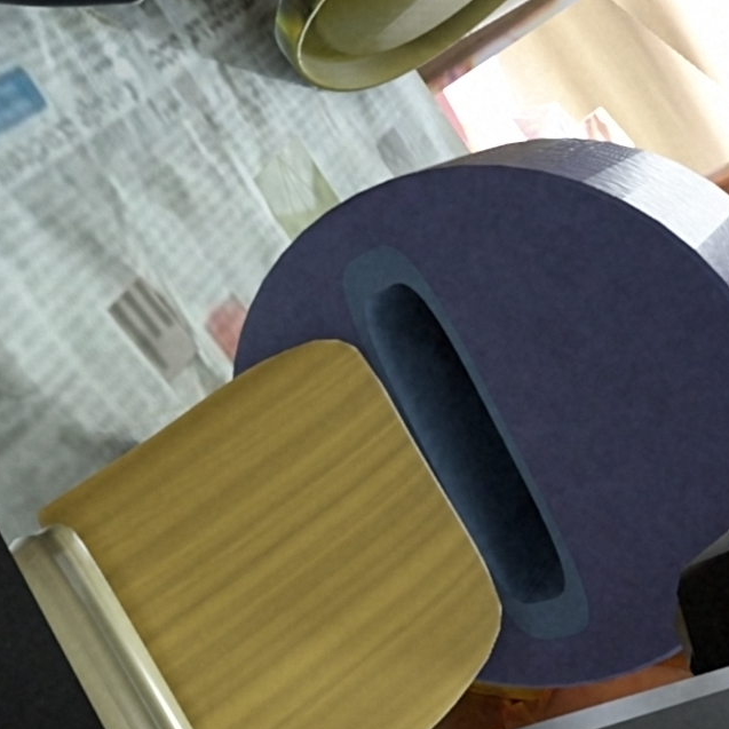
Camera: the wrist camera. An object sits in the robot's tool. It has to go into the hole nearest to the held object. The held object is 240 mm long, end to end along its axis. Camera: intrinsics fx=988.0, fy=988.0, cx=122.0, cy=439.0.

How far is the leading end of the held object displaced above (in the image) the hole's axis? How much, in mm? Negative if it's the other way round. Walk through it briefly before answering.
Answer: Leading end at (430, 474), hole at (463, 445)
Gap along the axis ≈ 14.3 mm
Pushed straight in, it lands at (462, 445)
Its miss has a component of 0.1 px toward the top of the picture
Scale that way ≈ 5.36 px/mm
Offset = 0.1 / 5.36 = 0.0 mm
Final answer: 0.0
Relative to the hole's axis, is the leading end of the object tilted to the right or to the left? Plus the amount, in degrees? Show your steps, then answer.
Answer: Leading end at (430, 474)
50 mm back along its center line: (201, 645)
If it were straight, that would be at (279, 614)
The difference has a component of 93.1 px to the left
At about 7.05 px/mm, that's 93.1 / 7.05 = 13.2 mm
Its back end leans asin(13.2 / 50) = 15° that way, so its leading end points to the right
Final answer: right, 15°
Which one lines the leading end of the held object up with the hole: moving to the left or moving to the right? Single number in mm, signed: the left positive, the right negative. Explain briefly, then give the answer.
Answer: Leading end at (430, 474), hole at (463, 445)
Gap along the axis ≈ 14.3 mm
Pushed straight in, it lands at (462, 445)
Its miss has a component of 1.1 px to the left
Scale that way ≈ 5.92 px/mm
Offset = 1.1 / 5.92 = 0.2 mm
Final answer: -0.2
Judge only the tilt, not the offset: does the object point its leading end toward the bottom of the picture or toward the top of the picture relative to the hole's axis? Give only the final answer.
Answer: up
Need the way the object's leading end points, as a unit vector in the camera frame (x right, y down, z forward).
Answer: [0.77, -0.46, 0.43]
